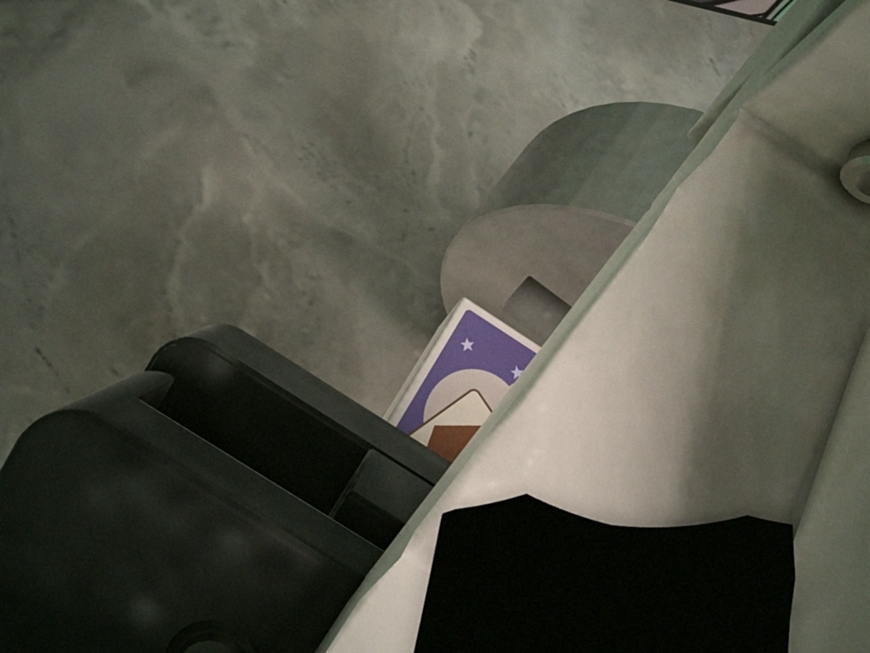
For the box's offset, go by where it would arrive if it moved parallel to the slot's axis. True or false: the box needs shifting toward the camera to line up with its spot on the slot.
False

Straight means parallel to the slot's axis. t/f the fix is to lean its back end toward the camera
true

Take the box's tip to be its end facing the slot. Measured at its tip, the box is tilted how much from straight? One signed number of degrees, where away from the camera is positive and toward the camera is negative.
-2°

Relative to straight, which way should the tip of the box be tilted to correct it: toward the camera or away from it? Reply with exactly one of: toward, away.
away

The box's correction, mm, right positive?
8.4 mm

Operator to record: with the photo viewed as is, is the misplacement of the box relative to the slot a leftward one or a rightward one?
Leftward

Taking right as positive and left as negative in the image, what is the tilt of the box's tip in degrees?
-4°

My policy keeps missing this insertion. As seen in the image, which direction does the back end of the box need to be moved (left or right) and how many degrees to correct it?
Left, 4 degrees
